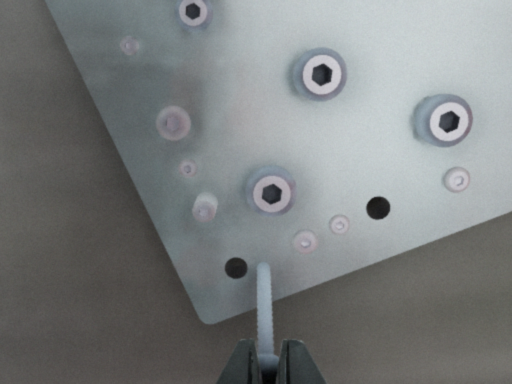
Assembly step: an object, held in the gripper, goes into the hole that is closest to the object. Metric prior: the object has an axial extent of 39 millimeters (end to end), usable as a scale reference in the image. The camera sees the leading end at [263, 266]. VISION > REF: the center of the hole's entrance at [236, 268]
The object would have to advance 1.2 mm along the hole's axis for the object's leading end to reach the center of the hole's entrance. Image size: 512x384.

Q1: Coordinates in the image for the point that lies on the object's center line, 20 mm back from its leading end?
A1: [264, 318]

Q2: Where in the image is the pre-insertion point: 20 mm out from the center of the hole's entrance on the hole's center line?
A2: [233, 302]

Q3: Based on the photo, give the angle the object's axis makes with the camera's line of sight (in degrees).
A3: 35

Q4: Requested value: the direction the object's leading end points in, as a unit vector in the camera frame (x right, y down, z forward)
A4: [0.00, -0.44, 0.90]

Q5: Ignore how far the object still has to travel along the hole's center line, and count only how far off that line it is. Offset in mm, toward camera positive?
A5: 0.9 mm

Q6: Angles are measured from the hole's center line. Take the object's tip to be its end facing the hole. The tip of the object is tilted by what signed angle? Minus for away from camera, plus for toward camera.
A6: +13°

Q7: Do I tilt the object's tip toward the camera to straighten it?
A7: No.
